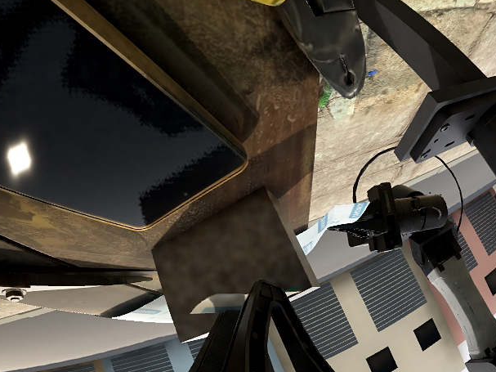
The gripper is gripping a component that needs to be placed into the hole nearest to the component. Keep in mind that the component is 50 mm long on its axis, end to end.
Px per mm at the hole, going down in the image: 1.6

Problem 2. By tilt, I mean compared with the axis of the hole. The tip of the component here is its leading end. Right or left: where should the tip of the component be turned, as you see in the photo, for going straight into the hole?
left

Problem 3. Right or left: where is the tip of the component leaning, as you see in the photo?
right

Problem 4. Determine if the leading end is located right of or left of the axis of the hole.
Right

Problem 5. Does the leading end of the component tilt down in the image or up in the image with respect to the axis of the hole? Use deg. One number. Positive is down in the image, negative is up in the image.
-1
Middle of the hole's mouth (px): (282, 294)
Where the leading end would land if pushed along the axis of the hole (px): (297, 297)
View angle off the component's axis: 41°
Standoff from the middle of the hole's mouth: 28.2 mm
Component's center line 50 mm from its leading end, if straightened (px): (249, 302)

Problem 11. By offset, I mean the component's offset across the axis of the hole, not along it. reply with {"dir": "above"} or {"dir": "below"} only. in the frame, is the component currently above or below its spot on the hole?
{"dir": "below"}

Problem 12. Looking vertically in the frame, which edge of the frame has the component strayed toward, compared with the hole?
The bottom edge
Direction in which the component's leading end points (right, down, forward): [0.71, 0.21, 0.67]
